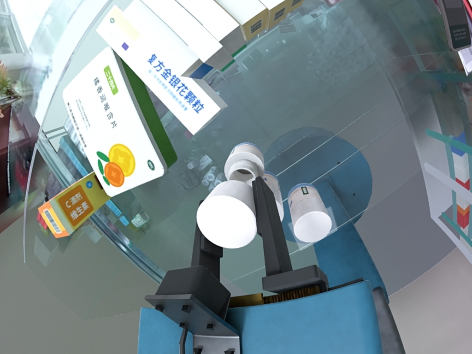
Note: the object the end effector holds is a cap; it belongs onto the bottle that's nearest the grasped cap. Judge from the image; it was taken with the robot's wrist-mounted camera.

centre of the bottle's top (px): [242, 181]
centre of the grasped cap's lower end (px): [235, 205]
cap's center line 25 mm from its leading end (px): [226, 223]
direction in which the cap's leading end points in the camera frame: [0.24, -0.34, 0.91]
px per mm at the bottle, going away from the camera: 1.0
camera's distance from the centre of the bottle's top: 18.4 cm
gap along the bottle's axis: 38 mm
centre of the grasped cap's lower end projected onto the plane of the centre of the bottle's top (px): [240, 183]
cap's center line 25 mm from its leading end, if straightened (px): [230, 225]

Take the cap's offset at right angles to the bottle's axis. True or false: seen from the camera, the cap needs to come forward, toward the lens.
True

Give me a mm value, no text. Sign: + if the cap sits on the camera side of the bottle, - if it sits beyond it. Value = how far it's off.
-3
